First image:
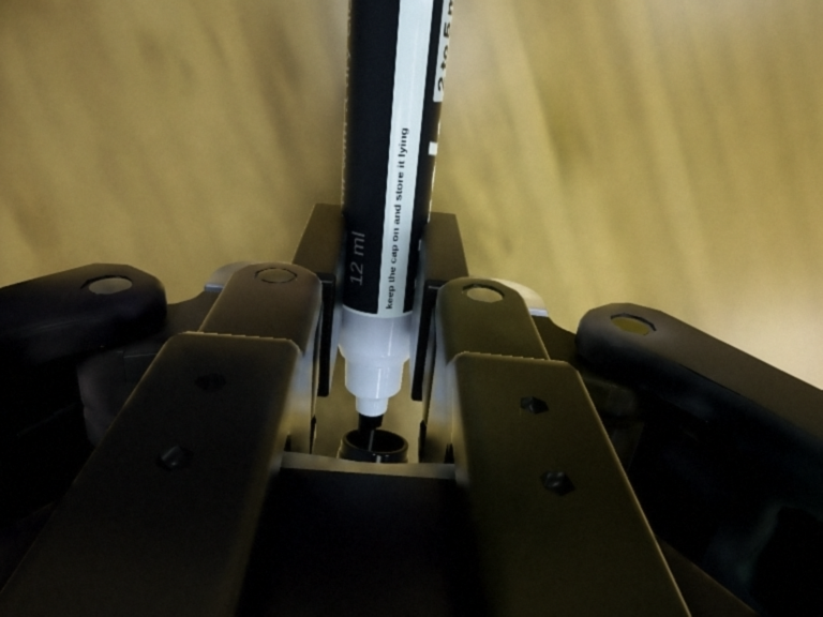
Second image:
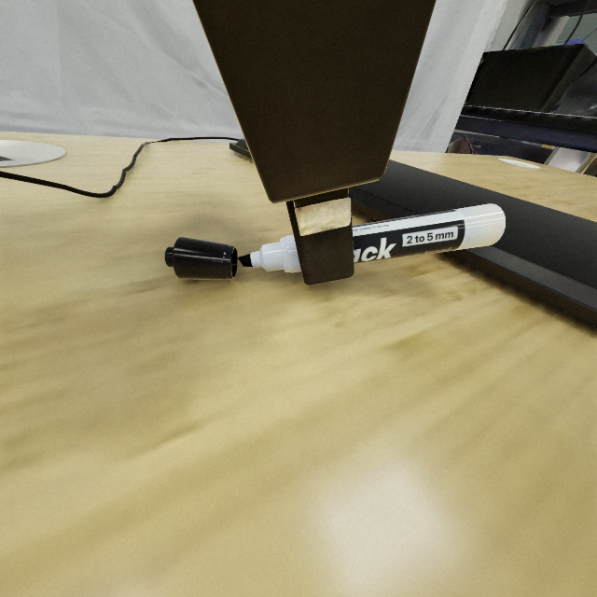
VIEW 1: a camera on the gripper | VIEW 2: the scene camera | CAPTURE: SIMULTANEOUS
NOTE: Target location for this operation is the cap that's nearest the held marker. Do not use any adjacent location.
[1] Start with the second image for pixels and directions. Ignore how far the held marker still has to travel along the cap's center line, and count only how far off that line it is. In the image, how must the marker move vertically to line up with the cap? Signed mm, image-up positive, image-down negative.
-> -1.0 mm
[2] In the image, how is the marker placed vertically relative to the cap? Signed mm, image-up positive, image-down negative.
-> +1.0 mm
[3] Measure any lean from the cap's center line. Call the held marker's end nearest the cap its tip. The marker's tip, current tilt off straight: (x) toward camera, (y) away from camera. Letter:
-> y
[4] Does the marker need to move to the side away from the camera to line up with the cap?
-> No
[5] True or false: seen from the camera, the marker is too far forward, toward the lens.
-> False
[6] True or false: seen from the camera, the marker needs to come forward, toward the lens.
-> True
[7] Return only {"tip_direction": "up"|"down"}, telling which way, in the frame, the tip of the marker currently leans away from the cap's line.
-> {"tip_direction": "down"}
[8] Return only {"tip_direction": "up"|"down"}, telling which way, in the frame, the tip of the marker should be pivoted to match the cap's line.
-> {"tip_direction": "up"}
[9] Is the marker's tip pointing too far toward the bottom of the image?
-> Yes
